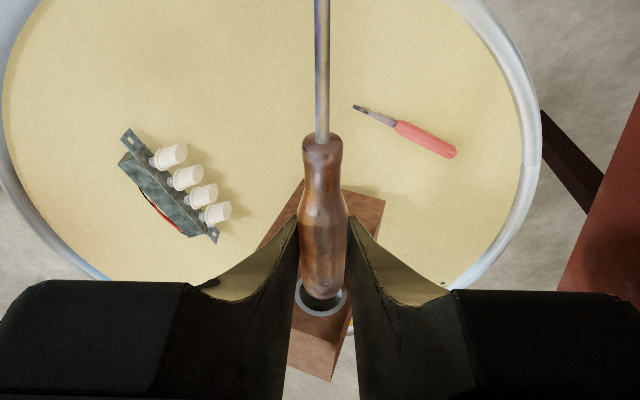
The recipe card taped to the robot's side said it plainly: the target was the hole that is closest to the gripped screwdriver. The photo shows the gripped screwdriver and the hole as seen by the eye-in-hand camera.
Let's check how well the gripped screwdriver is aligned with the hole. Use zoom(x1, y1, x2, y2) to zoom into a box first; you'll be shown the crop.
zoom(250, 180, 420, 350)
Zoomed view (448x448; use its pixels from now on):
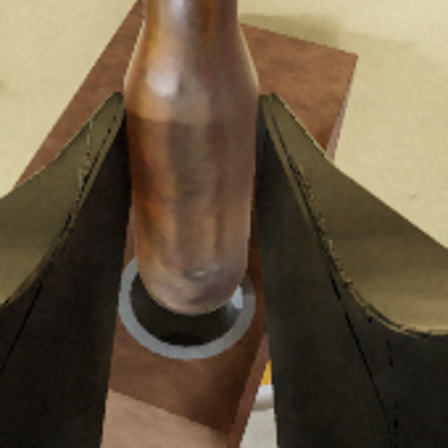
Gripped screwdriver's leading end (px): (191, 277)
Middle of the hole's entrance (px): (186, 295)
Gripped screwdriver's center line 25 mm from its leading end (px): (191, 192)
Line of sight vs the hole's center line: 33 deg
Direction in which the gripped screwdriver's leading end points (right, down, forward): [0.01, 0.75, 0.67]
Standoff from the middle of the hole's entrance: 3 mm
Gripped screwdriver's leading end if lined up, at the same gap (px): (186, 286)
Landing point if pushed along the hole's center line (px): (190, 286)
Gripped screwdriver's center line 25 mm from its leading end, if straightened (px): (199, 194)
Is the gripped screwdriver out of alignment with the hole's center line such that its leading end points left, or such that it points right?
Right
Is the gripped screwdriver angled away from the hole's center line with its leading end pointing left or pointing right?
Right
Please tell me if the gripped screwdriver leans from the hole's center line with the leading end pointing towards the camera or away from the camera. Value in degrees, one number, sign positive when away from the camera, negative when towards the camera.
0
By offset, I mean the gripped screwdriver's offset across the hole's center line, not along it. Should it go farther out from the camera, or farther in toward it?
Farther in toward the camera, 2 mm.
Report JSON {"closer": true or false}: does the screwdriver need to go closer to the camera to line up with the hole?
{"closer": true}
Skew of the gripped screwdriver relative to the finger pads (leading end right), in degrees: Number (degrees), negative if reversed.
0
